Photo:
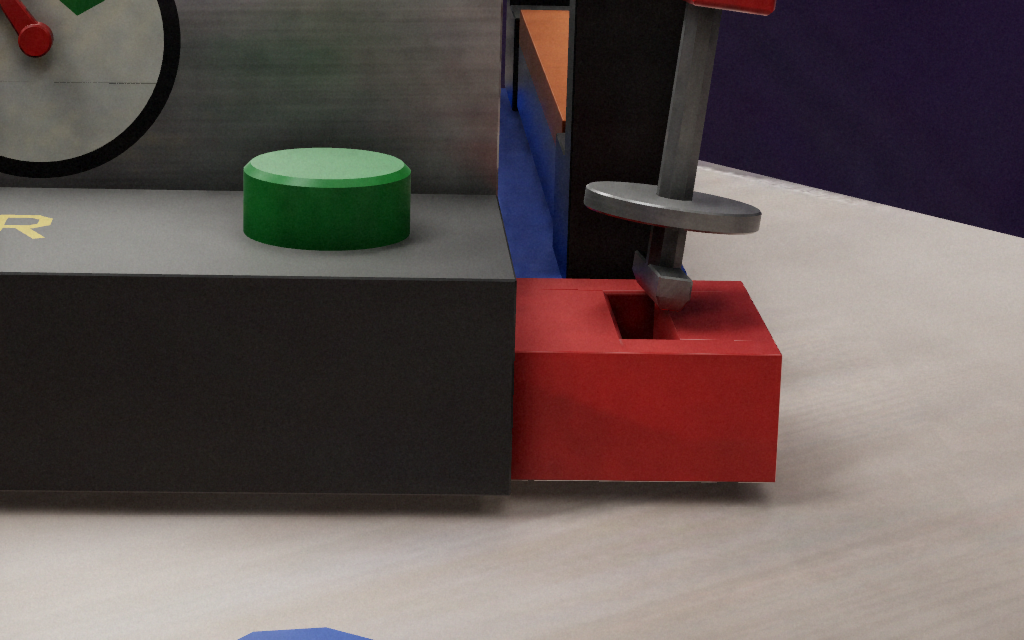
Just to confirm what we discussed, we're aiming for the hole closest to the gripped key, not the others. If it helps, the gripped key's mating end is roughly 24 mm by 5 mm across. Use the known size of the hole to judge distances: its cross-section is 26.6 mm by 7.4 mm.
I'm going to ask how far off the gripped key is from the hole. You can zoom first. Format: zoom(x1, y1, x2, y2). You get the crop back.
zoom(440, 0, 910, 470)
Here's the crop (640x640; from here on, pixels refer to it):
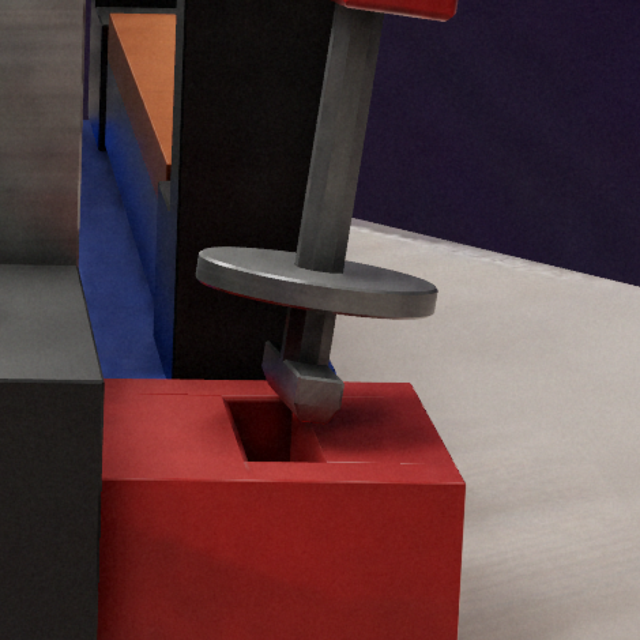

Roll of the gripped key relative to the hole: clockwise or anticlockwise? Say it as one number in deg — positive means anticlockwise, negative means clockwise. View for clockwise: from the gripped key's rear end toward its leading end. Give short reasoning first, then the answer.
Across its leading end, its midline runs from (276, 402) to (317, 407)
Matched to the hole, that would run from (276, 402) to (317, 408)
So it's rolled about 2° anticlockwise
Final answer: 2

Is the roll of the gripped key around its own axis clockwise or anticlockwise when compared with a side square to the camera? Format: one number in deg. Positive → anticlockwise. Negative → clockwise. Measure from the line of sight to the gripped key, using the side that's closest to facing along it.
10

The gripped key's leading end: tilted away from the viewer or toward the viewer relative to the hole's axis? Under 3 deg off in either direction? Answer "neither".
toward

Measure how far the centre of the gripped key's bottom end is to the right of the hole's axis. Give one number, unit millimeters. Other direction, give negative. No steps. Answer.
2.6

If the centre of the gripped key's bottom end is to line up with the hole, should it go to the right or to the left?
left

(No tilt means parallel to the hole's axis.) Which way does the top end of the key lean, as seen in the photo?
Right

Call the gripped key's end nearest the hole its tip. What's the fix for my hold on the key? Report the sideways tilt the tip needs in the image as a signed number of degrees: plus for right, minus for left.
6°

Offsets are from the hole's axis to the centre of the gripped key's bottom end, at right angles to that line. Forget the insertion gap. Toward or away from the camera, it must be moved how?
Toward the camera

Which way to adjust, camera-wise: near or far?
Near.
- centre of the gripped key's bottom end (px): (297, 405)
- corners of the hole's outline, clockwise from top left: (225, 396), (295, 397), (322, 461), (248, 460)
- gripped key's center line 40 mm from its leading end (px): (355, 38)
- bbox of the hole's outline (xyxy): [225, 396, 322, 461]
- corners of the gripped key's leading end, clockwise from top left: (261, 384), (300, 389), (335, 427), (293, 421)
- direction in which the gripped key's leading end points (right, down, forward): [-0.15, 0.98, 0.17]
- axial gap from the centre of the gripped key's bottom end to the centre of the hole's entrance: 2.1 mm
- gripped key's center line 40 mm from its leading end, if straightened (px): (313, 38)
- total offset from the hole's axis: 3.3 mm
